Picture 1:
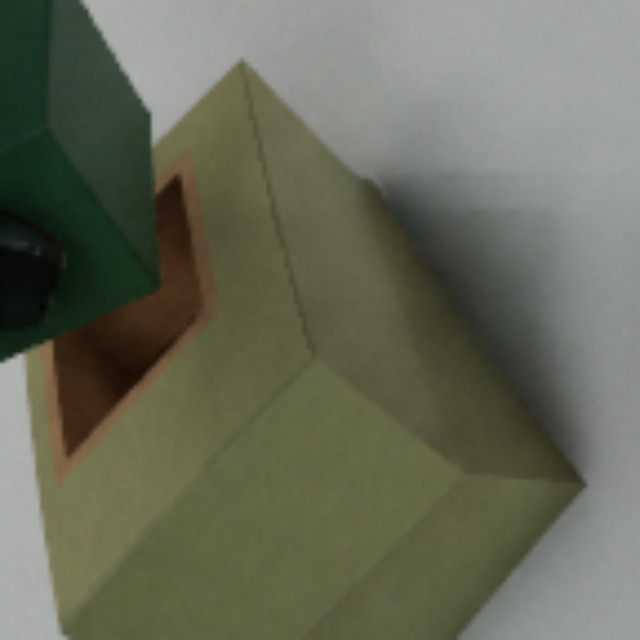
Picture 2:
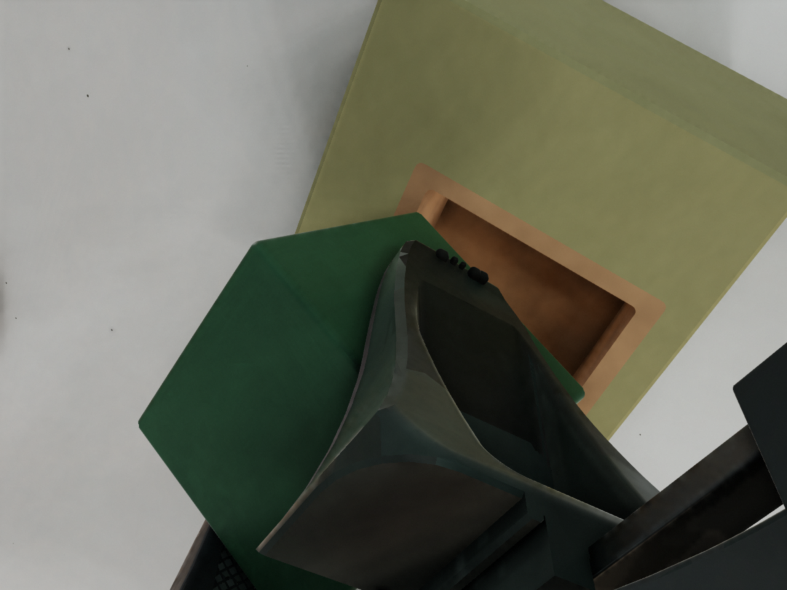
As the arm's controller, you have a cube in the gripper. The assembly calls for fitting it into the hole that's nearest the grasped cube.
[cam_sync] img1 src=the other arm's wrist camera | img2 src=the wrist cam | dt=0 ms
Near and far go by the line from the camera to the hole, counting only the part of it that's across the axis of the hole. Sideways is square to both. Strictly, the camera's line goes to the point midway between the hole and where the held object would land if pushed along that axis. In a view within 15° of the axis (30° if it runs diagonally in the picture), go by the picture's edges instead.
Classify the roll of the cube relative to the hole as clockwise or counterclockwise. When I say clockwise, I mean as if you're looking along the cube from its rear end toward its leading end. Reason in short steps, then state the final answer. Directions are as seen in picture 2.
Across its leading end, its midline runs from (357, 289) to (509, 466)
Matched to the hole, that would run from (348, 303) to (521, 453)
So it's rolled about 9° clockwise
So: Clockwise
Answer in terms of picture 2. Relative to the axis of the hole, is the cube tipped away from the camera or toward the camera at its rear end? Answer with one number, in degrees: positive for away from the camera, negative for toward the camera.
-8
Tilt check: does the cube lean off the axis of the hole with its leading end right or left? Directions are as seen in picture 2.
Right
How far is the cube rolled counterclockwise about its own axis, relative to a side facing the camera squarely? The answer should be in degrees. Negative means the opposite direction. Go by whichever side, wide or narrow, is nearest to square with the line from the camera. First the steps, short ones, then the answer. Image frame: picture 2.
Across its leading end, its midline runs from (357, 289) to (509, 466)
Square to the camera, that would run from (378, 269) to (484, 482)
So it's rolled about 18° counterclockwise
So: 18
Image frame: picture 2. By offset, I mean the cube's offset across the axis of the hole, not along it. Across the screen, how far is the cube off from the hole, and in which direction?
3.8 mm to the left
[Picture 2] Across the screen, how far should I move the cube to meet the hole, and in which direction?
3.8 mm to the right
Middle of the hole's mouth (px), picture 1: (121, 310)
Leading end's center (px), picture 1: (67, 239)
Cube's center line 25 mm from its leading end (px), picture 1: (10, 160)
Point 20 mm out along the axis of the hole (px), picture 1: (58, 256)
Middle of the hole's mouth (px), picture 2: (481, 331)
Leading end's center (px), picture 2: (430, 374)
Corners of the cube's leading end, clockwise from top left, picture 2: (419, 207), (590, 392), (440, 530), (302, 360)
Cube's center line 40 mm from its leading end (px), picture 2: (309, 435)
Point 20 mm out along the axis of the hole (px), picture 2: (449, 378)
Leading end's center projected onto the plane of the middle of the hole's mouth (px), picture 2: (464, 327)
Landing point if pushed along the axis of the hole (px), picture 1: (130, 295)
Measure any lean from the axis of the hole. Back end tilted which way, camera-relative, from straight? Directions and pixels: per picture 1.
Toward the camera.
